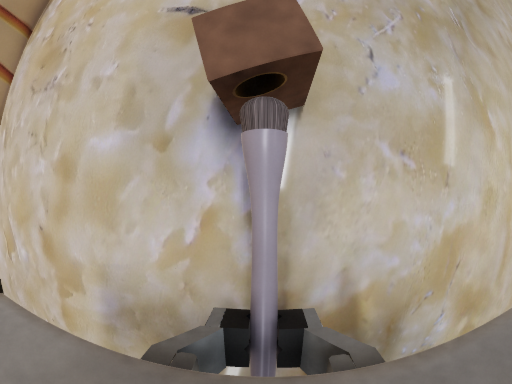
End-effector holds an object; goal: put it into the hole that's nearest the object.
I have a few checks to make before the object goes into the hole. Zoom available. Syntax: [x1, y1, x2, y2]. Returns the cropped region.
[150, 0, 430, 280]
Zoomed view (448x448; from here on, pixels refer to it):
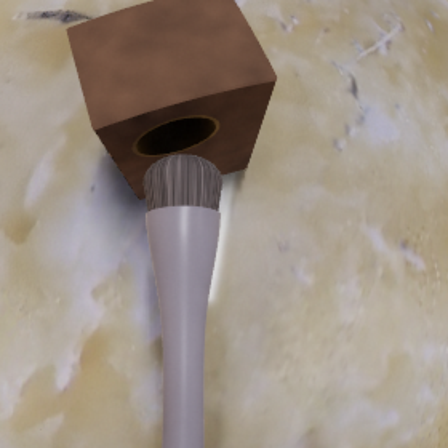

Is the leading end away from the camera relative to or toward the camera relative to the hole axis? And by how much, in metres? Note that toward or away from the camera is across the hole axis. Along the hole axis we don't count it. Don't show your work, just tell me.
toward, 0.0021 m

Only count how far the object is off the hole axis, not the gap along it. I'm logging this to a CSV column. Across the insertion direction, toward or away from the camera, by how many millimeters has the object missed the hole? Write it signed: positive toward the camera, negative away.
2.1

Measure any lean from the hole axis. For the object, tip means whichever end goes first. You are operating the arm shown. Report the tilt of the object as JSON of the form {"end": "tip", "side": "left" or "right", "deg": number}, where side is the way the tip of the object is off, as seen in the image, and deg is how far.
{"end": "tip", "side": "right", "deg": 16}

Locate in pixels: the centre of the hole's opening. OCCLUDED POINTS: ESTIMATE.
(176, 137)

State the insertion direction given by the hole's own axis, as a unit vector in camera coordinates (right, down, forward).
[-0.29, -0.96, 0.00]

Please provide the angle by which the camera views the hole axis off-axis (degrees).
65 deg

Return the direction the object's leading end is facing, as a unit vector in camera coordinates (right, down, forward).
[0.00, -1.00, 0.00]

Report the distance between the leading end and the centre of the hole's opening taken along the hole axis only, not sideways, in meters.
0.0062 m

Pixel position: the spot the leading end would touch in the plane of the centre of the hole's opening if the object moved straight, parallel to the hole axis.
(174, 133)
